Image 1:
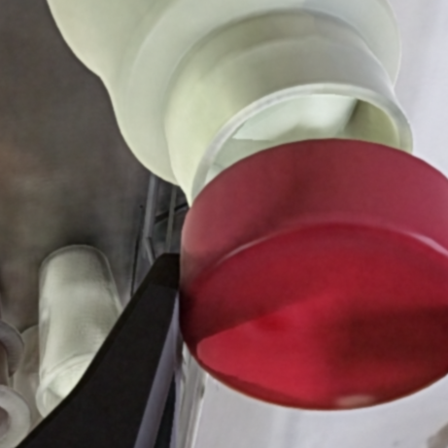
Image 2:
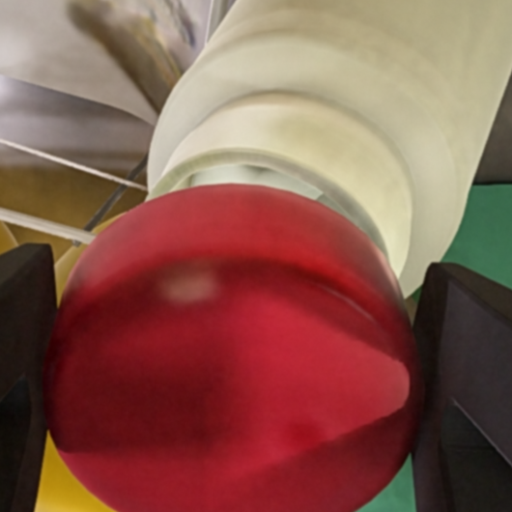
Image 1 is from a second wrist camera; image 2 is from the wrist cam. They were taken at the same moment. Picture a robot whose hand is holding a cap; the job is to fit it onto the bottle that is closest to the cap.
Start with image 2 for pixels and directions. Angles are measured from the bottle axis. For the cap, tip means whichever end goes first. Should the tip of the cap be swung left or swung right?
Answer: It should be swung right.
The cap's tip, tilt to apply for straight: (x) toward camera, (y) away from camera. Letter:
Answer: x
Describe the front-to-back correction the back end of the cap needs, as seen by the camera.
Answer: Leaning away from the camera
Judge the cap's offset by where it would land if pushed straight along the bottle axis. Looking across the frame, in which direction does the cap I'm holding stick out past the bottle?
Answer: To the right.
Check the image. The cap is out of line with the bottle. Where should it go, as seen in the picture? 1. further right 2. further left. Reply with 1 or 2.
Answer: 2
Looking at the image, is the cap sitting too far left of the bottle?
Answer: No
